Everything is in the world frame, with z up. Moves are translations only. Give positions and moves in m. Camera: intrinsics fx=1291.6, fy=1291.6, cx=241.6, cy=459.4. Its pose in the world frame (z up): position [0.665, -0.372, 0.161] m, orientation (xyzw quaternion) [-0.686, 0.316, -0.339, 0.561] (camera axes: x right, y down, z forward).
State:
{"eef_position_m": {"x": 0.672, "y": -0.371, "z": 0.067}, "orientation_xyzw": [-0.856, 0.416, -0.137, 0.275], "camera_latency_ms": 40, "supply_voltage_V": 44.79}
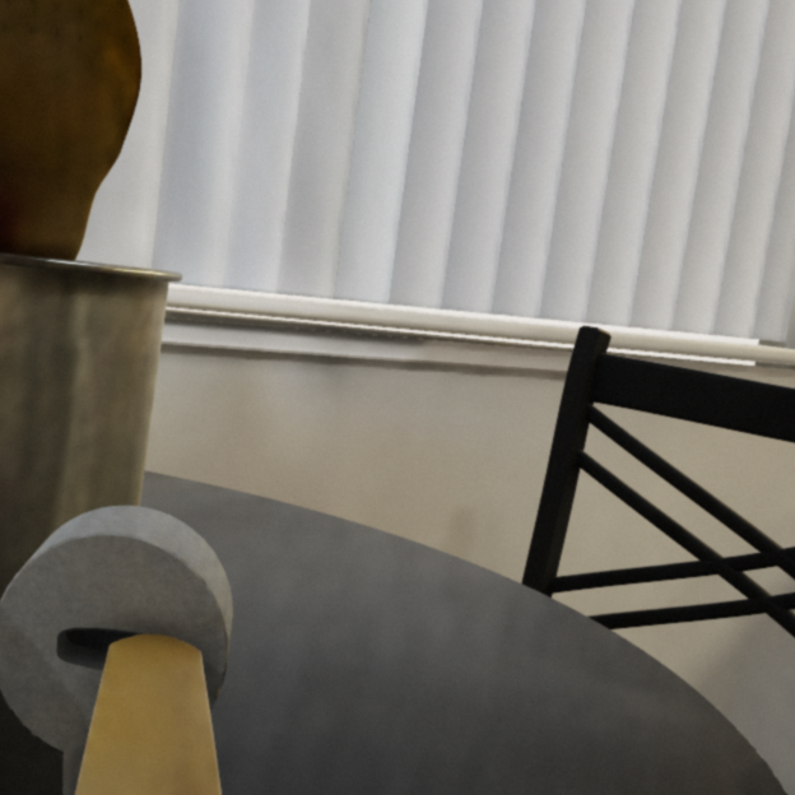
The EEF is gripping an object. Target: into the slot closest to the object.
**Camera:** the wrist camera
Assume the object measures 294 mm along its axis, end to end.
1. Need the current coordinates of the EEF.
{"x": 0.672, "y": -0.371, "z": 0.067}
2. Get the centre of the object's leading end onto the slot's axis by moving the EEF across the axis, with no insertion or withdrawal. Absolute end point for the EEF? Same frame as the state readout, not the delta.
{"x": 0.666, "y": -0.363, "z": 0.065}
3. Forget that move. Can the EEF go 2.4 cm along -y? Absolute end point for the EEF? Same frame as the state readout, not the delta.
{"x": 0.672, "y": -0.395, "z": 0.067}
